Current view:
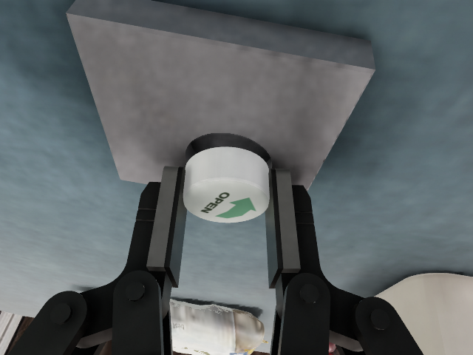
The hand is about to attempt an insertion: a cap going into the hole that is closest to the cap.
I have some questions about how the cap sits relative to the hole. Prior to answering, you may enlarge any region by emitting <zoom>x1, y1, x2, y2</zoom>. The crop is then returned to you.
<zoom>140, 90, 300, 250</zoom>
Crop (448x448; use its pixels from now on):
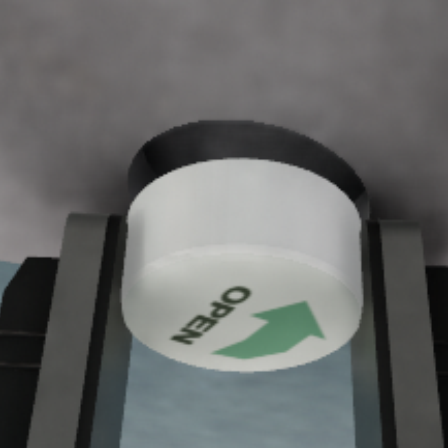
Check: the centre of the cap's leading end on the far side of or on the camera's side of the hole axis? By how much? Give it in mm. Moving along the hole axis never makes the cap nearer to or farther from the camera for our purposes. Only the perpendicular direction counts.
far side, 3.7 mm
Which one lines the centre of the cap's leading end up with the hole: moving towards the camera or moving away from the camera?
towards
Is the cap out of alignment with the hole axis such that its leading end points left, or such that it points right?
left
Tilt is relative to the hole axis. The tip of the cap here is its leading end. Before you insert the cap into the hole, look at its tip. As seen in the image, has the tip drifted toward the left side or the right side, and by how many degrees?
The left side, 7.2 degrees
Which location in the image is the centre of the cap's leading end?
(244, 231)
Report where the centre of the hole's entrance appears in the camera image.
(247, 203)
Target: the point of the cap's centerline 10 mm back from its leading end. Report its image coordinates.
(242, 294)
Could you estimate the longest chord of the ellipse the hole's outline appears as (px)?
245 px
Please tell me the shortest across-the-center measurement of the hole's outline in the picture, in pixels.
147 px
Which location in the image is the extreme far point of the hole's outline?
(235, 268)
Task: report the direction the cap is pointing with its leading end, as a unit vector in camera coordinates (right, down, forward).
[0.01, -0.83, 0.55]
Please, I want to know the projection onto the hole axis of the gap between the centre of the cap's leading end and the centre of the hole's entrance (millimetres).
2.1 mm
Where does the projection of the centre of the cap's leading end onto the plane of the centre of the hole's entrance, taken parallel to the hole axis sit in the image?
(246, 219)
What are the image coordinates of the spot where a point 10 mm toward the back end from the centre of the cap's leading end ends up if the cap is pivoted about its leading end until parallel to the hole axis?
(233, 293)
